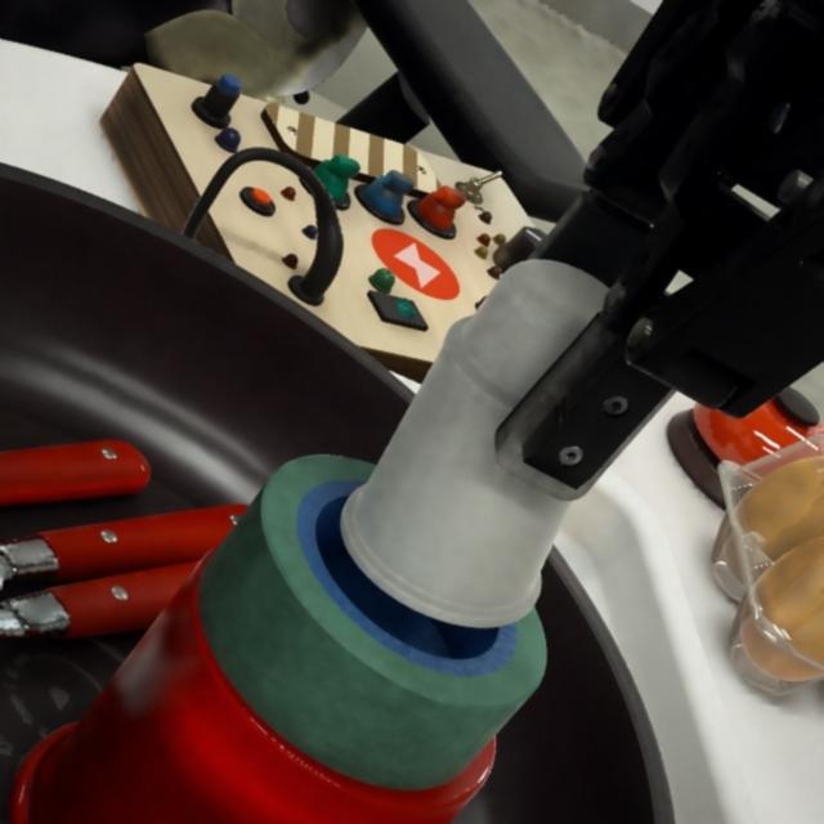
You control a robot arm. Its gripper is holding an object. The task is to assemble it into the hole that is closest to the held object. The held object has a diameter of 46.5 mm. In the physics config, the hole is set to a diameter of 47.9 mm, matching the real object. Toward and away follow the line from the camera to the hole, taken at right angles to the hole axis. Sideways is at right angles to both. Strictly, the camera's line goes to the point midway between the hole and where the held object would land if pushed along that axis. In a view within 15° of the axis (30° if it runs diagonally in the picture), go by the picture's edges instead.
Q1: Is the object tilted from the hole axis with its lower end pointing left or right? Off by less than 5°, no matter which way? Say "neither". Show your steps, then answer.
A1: Lower end at [439, 555]
50 mm back along its center line: [531, 374]
If it were straight, that would be at [571, 392]
The difference has a component of 43.5 px left
At about 4.85 px/mm, that's 43.5 / 4.85 = 9.0 mm
Its top leans asin(9.0 / 50) = 10° that way, so its lower end points right
Answer: Right
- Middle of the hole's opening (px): [408, 575]
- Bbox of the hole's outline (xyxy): [315, 495, 499, 659]
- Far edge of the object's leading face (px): [474, 509]
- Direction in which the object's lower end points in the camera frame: [-0.37, 0.78, 0.50]
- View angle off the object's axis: 57°
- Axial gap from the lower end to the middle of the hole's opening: 7.8 mm
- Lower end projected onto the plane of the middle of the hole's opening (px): [419, 579]
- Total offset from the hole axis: 2.9 mm
